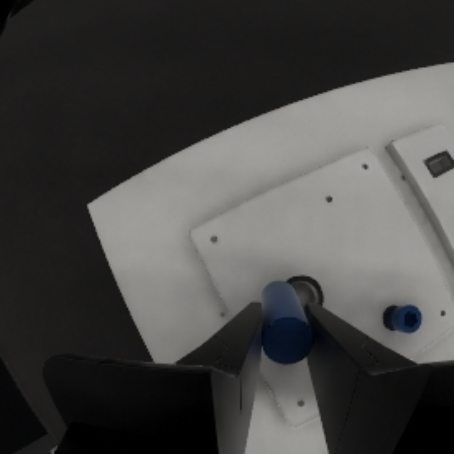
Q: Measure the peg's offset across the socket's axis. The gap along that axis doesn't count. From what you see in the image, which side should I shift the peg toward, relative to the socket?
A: The right
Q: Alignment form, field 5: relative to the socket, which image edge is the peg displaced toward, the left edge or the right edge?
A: Left edge
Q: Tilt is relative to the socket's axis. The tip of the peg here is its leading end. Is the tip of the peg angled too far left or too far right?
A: Too far right
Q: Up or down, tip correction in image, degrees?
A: Down 18°
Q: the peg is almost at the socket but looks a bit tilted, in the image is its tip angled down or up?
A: its tip is angled up.
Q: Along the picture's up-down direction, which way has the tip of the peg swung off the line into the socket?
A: Upward
